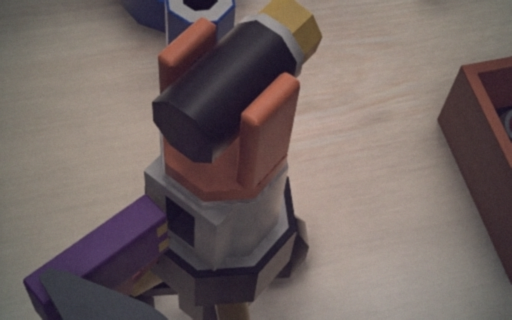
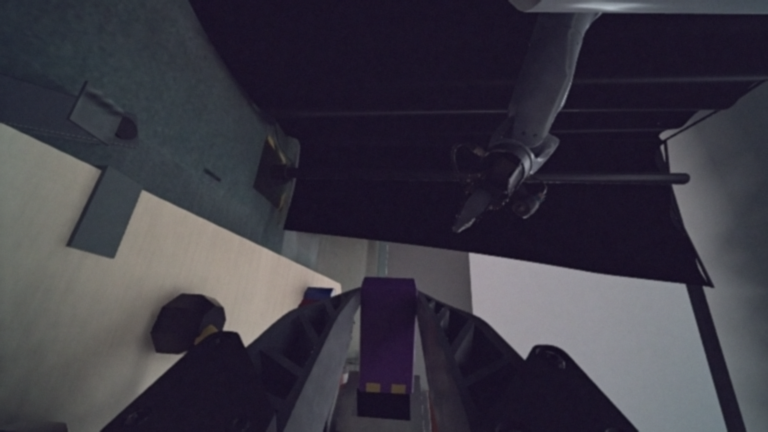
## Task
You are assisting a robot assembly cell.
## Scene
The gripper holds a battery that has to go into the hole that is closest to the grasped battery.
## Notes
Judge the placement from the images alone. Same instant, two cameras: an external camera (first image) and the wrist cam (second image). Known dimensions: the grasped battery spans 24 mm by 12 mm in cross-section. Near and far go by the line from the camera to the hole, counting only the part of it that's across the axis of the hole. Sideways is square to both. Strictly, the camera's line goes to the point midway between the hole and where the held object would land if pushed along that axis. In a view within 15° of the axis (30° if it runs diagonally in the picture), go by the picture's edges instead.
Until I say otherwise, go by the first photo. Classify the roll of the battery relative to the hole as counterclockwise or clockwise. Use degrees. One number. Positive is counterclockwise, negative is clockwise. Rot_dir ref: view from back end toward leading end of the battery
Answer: 2
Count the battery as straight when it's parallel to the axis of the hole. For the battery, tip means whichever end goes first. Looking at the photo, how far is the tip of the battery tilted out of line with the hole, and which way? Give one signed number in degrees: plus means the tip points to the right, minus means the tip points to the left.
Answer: 9°
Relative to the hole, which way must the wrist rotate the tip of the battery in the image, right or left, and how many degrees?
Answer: Left, 9 degrees
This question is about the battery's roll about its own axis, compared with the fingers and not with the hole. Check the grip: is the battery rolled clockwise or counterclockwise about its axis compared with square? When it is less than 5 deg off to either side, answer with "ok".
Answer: ok
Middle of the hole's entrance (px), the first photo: [180, 223]
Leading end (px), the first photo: [158, 221]
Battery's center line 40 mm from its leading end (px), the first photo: [61, 291]
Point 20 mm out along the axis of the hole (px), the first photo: [140, 263]
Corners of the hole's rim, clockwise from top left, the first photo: [164, 194], [195, 217], [194, 250], [166, 228]
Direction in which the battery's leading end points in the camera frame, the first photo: [0.74, -0.54, 0.40]
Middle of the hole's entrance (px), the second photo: [381, 403]
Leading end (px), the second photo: [386, 384]
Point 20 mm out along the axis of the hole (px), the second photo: [382, 367]
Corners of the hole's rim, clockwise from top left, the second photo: [356, 387], [410, 391], [410, 421], [350, 416]
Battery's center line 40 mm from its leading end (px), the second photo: [388, 301]
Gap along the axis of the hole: 4.7 mm
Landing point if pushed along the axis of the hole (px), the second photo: [385, 391]
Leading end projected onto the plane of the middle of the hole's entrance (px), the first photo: [167, 211]
